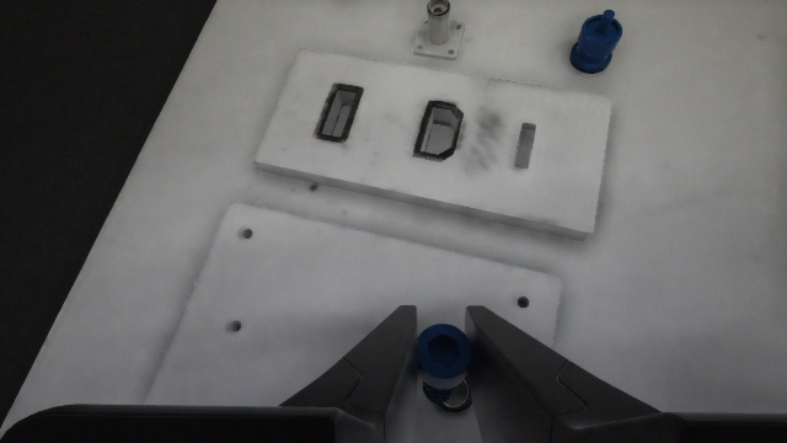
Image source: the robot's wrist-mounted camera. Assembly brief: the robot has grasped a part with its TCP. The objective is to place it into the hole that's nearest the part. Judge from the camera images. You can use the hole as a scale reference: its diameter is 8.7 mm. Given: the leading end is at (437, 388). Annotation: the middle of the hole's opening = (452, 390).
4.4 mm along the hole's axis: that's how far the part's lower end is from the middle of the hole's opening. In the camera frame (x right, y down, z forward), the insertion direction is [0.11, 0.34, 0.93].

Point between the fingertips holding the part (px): (437, 326)
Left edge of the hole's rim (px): (437, 390)
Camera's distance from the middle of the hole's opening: 13.5 cm
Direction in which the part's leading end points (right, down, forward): [0.03, 0.60, 0.80]
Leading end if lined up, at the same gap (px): (453, 390)
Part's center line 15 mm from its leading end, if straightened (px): (436, 388)
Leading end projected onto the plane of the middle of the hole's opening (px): (438, 388)
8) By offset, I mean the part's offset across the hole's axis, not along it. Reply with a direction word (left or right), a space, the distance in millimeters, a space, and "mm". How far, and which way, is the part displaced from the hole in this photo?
left 4 mm
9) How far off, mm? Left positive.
4 mm
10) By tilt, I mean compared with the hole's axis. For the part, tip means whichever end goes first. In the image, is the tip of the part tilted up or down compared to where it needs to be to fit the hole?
down
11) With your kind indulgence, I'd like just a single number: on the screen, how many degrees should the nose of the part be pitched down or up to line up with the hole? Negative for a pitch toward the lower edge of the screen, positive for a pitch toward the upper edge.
+17°
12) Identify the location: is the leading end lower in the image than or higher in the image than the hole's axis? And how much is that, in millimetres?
1 mm higher
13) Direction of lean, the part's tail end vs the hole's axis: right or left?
Right
